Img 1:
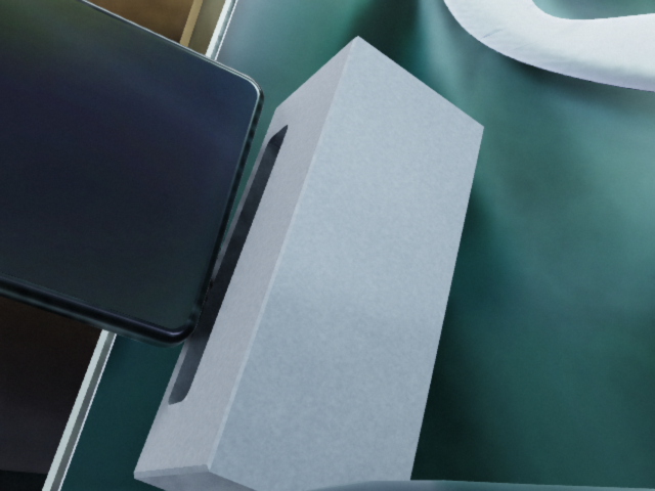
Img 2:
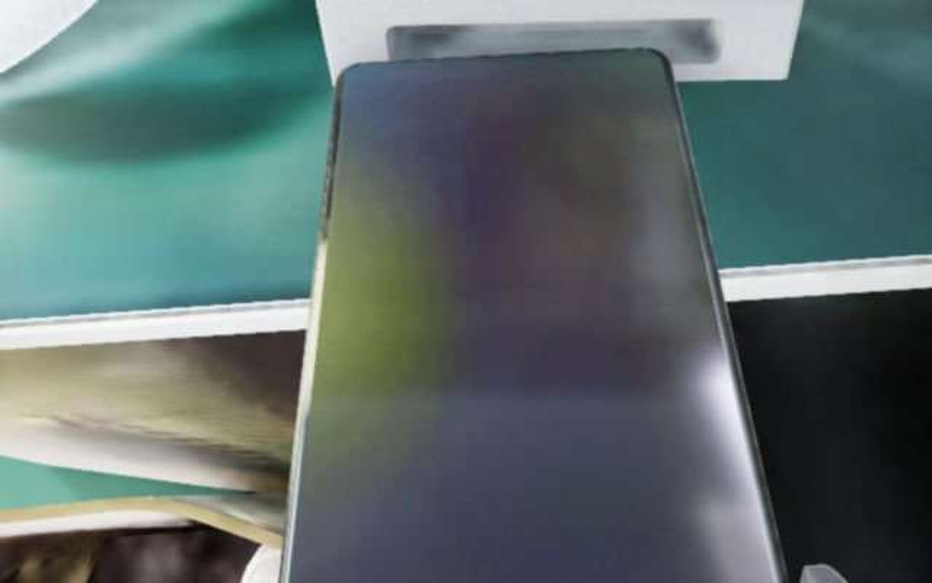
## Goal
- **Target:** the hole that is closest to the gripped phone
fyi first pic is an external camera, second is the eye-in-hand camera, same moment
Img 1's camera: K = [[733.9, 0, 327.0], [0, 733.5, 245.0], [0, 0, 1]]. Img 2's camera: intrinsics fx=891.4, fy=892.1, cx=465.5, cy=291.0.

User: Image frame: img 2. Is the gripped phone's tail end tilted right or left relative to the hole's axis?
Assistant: Right
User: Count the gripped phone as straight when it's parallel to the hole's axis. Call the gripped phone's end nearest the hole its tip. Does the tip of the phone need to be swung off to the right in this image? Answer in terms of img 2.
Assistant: Yes.
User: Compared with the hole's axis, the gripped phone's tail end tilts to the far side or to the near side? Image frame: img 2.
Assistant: Far side
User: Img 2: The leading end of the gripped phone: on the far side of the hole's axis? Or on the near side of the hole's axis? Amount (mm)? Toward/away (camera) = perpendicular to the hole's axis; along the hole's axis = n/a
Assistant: 4.1 mm to the far side
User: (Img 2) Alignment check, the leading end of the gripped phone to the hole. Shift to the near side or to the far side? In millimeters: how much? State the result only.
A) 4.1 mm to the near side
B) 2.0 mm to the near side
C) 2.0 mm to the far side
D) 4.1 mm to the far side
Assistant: A
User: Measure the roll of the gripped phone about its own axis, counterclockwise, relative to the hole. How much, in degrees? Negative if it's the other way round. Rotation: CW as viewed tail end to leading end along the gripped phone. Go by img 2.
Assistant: -1
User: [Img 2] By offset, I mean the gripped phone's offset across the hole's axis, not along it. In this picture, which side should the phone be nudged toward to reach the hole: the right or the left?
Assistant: It should be nudged toward the right.
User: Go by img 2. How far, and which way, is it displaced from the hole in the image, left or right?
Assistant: 10.6 mm left
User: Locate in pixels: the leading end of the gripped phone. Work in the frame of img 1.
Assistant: (229, 211)
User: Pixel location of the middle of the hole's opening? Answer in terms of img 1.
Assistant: (232, 252)
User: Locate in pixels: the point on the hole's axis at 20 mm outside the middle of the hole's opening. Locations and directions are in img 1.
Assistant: (153, 210)
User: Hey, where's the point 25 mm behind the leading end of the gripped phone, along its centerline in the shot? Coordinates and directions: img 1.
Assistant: (126, 170)
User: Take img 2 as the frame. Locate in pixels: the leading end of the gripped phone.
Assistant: (501, 68)
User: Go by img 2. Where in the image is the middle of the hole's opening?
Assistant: (552, 44)
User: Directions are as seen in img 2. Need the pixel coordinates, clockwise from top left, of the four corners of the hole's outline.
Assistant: (383, 25), (727, 17), (720, 63), (390, 70)
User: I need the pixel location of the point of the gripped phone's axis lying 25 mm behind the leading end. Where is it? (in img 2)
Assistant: (506, 150)
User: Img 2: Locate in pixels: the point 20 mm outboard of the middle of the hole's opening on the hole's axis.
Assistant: (551, 98)
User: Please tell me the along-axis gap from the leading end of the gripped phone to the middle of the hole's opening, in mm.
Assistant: 3.4
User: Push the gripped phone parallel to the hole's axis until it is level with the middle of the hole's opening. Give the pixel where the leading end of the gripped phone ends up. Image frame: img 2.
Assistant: (502, 59)
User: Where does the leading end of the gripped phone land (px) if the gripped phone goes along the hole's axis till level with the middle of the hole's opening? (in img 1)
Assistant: (241, 218)
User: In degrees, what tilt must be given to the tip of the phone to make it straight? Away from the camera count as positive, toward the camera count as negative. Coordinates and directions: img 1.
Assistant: +5°
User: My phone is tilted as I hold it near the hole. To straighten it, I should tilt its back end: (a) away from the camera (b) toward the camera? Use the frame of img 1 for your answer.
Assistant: b
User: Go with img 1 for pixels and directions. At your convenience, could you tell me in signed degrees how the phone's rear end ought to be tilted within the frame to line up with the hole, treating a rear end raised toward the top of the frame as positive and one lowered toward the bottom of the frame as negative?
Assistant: +7°
